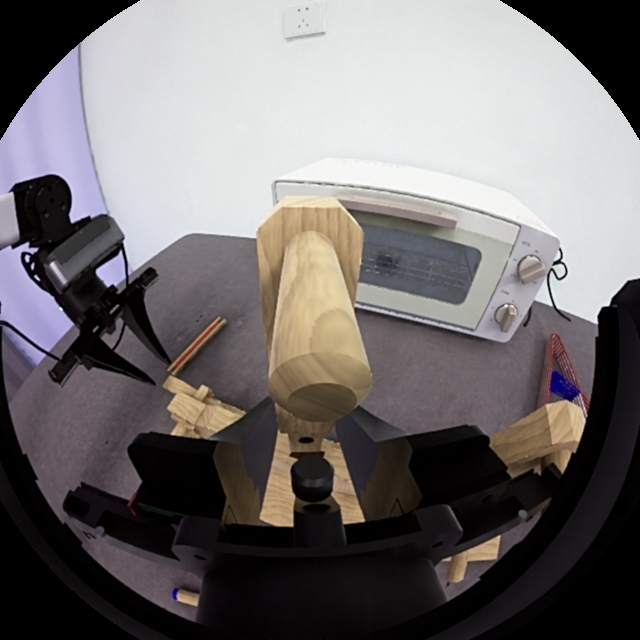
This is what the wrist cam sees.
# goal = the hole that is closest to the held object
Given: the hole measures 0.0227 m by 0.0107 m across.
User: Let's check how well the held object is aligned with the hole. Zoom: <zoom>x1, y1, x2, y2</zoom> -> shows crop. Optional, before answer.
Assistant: <zoom>260, 380, 360, 480</zoom>
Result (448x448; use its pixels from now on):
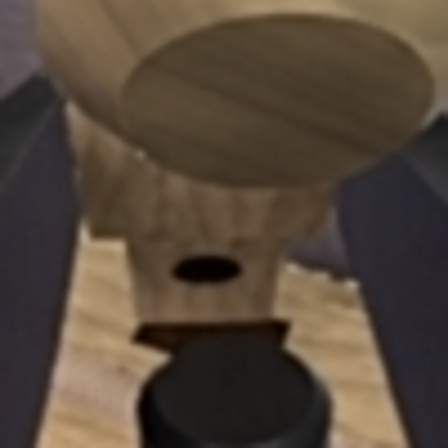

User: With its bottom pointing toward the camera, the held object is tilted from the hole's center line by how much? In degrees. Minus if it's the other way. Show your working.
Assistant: If it were straight, the held object would be seen about 18° from end-on
It's seen about 25° from end-on
Its upper end leans 25 - 18 = 7° away from the camera, so its bottom points toward the camera
=> +7

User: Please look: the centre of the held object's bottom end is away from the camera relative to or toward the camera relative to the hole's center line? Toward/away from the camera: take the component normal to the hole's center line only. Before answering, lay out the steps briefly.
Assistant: Bottom at [205, 295], hole at [211, 332]
Gap along the axis ≈ 12.5 mm
Pushed straight in, it lands at [210, 317]
Its miss has a component of 15.4 px away from the camera
Scale that way ≈ 5.65 px/mm
Offset = 15.4 / 5.65 = 2.7 mm
=> away

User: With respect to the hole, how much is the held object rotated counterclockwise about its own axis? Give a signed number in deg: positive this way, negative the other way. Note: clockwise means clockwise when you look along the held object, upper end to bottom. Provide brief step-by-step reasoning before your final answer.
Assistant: Across its bottom, its midline runs from [134, 295] to [277, 293]
Matched to the hole, that would run from [139, 272] to [273, 316]
So it's rolled about 22° counterclockwise
=> +22
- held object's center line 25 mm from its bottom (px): [205, 220]
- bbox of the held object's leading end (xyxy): [134, 265, 279, 324]
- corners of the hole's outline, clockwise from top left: [156, 281], [289, 323], [267, 385], [132, 340]
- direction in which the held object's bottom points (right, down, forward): [-0.05, 0.80, 0.60]
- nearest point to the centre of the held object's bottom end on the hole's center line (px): [206, 311]
